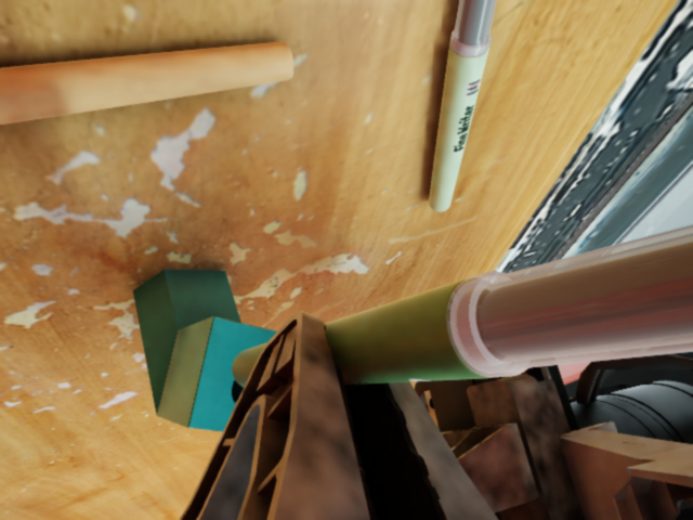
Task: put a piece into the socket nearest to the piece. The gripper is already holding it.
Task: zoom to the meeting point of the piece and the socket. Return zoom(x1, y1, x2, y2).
zoom(150, 280, 320, 450)
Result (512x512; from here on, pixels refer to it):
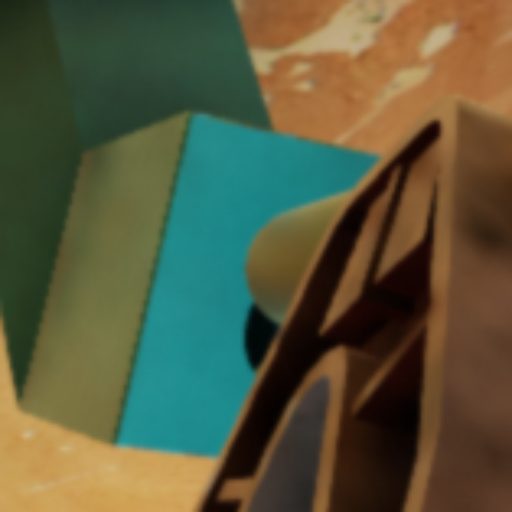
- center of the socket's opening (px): [306, 333]
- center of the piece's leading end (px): [296, 268]
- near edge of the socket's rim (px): [244, 333]
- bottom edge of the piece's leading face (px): [294, 328]
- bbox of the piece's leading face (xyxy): [241, 211, 350, 328]
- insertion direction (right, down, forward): [-0.50, 0.20, 0.84]
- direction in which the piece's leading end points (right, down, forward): [-0.51, 0.24, 0.83]
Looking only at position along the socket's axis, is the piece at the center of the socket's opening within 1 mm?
no
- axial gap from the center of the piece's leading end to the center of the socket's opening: 1.48 cm
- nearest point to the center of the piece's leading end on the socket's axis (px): [366, 337]
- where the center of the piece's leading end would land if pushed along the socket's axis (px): [242, 271]
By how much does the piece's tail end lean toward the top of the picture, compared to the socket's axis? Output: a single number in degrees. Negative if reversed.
2.6
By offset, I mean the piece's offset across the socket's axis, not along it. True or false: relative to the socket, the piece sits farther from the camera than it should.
False
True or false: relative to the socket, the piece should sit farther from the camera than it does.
True
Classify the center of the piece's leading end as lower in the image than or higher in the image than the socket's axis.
higher
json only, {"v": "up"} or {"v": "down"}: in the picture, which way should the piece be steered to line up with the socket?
{"v": "down"}
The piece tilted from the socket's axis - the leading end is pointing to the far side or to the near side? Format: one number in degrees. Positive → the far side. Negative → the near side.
-0.8
